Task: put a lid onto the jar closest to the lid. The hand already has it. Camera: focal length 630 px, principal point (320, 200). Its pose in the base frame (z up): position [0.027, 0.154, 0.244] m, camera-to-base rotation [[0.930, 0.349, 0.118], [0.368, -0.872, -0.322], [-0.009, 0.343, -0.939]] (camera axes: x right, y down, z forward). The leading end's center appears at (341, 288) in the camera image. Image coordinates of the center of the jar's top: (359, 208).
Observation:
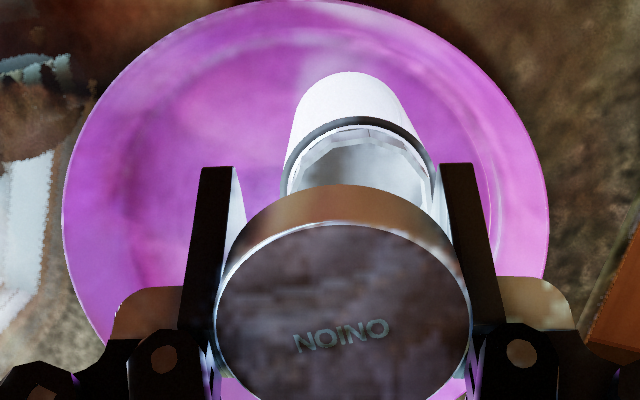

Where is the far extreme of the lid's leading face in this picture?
(351, 376)
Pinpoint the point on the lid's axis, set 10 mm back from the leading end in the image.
(341, 324)
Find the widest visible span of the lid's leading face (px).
237 px
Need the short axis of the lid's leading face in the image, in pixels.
192 px
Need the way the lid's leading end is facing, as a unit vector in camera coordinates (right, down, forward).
[0.03, -0.47, 0.88]
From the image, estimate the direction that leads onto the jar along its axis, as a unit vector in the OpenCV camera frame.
[0.01, -0.34, 0.94]
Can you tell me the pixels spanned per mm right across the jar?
3.9
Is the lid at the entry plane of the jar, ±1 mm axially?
No
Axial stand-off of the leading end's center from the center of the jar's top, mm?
48 mm
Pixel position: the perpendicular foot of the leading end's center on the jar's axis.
(373, 300)
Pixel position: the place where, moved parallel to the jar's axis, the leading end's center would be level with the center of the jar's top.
(337, 199)
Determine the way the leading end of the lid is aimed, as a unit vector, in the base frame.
[-0.04, 0.14, -0.99]
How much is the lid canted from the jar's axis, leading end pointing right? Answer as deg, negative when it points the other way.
+2
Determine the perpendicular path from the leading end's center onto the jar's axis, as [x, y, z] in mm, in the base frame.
[6.3, -0.1, 0.0]
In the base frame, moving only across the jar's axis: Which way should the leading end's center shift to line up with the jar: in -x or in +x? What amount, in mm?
+x, 6 mm
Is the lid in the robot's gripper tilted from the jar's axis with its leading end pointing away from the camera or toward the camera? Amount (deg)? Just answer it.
Toward, 8 degrees
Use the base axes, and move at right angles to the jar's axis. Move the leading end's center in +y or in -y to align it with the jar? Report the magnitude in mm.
0 mm
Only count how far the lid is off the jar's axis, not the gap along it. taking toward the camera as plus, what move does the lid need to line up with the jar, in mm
-3 mm
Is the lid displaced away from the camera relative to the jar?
No
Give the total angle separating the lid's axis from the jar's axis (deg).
8 degrees
